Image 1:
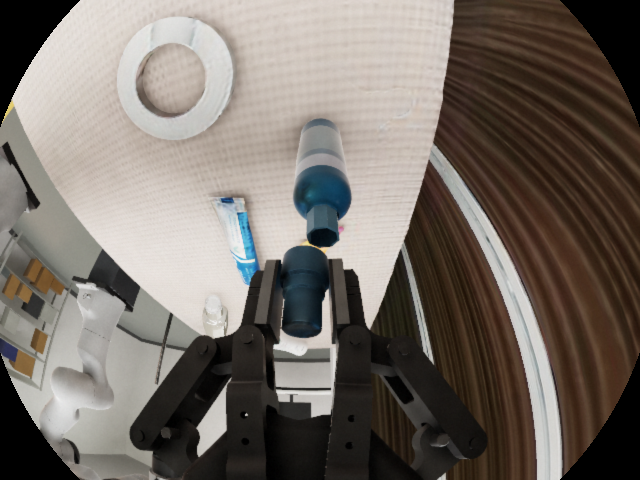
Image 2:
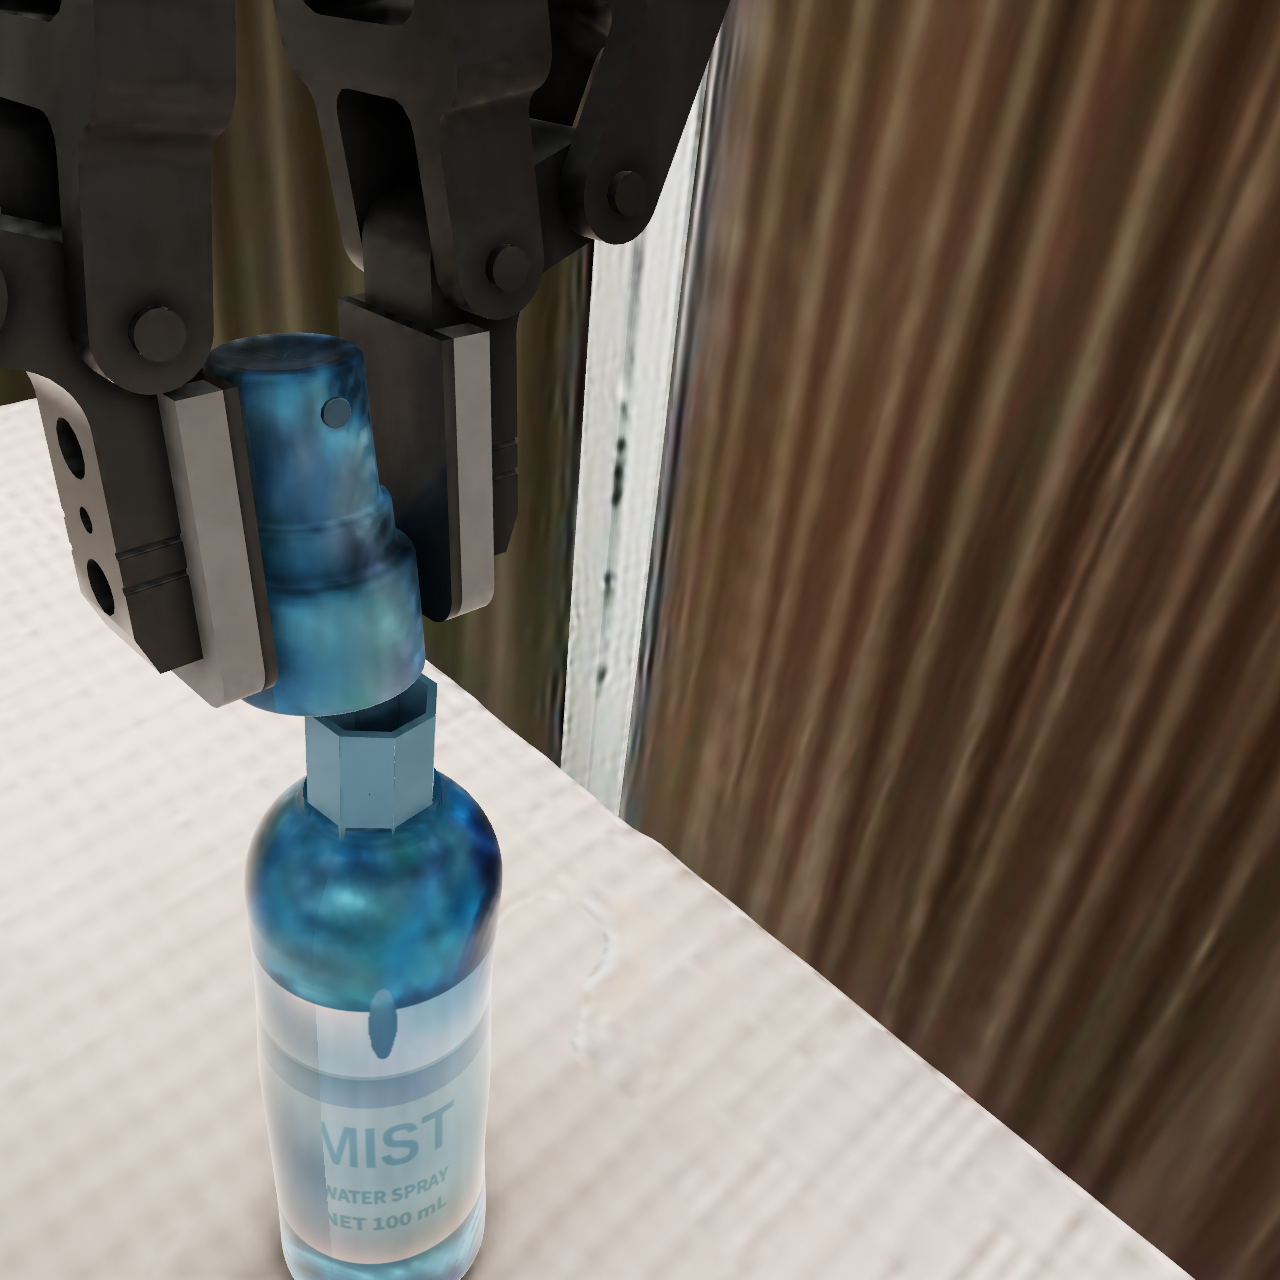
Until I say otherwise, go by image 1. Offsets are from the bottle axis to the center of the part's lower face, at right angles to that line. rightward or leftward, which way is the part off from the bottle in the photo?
leftward
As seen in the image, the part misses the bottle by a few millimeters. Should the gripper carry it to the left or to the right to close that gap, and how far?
To the right, 9 mm
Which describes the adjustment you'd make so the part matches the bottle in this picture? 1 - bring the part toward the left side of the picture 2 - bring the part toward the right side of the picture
2
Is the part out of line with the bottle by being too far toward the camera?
No
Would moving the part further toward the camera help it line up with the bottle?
Yes
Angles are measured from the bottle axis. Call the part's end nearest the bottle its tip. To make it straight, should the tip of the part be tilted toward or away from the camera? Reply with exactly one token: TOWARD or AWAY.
TOWARD
